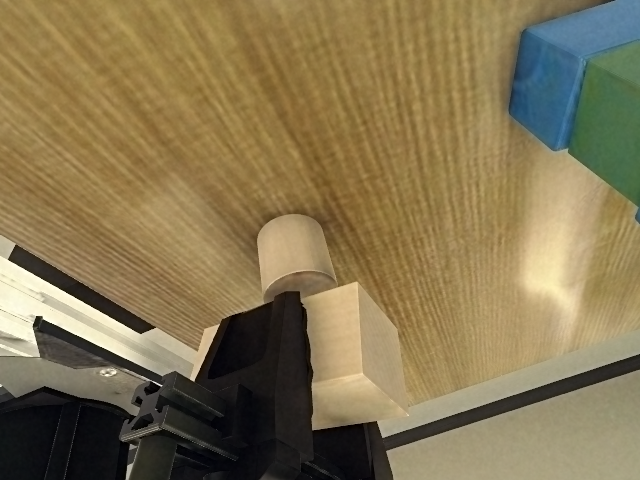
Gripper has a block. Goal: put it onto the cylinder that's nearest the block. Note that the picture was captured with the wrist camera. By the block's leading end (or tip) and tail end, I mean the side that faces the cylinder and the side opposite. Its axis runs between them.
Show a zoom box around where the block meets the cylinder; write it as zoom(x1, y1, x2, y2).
zoom(180, 210, 450, 480)
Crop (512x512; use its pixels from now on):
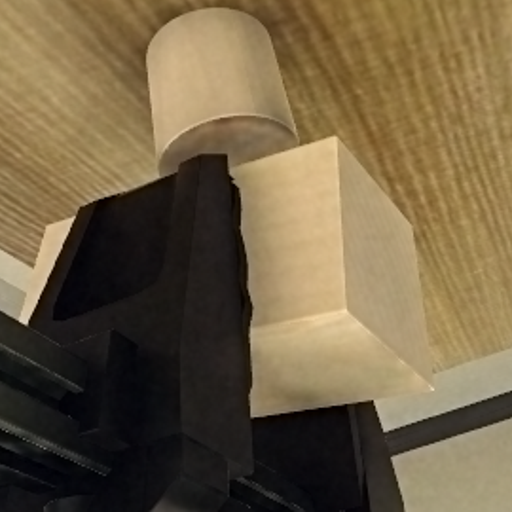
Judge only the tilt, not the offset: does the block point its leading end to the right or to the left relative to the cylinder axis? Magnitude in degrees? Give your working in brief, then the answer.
Leading end at (225, 224)
10 mm back along its center line: (219, 274)
If it were straight, that would be at (233, 274)
The difference has a component of 13.6 px to the left
At about 5.74 px/mm, that's 13.6 / 5.74 = 2.4 mm
Its tail end leans asin(2.4 / 10) = 14° that way, so its leading end points to the right
Answer: 14° right
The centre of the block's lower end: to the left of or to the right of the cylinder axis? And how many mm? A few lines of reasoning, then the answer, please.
Leading end at (225, 224), cylinder at (230, 162)
Gap along the axis ≈ 14.0 mm
Pushed straight on, it lands at (214, 162)
Its miss has a component of 15.9 px to the left
Scale that way ≈ 5.03 px/mm
Offset = 15.9 / 5.03 = 3.2 mm
Answer: 3.2 mm left
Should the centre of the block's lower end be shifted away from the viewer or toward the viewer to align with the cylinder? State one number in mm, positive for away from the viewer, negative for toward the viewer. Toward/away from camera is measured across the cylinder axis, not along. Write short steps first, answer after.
Leading end at (225, 224), cylinder at (230, 162)
Gap along the axis ≈ 14.0 mm
Pushed straight on, it lands at (214, 162)
Its miss has a component of 2.3 px toward the viewer
Scale that way ≈ 2.91 px/mm
Offset = 2.3 / 2.91 = 0.8 mm
Answer: 0.8
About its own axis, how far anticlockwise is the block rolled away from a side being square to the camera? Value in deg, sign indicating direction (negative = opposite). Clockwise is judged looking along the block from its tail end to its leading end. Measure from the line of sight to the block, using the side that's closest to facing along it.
36
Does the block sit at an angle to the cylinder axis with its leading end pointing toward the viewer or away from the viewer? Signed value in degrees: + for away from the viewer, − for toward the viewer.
2
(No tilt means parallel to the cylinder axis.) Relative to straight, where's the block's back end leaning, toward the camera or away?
It's leaning toward the camera.
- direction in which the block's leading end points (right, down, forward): [0.05, -0.71, 0.71]
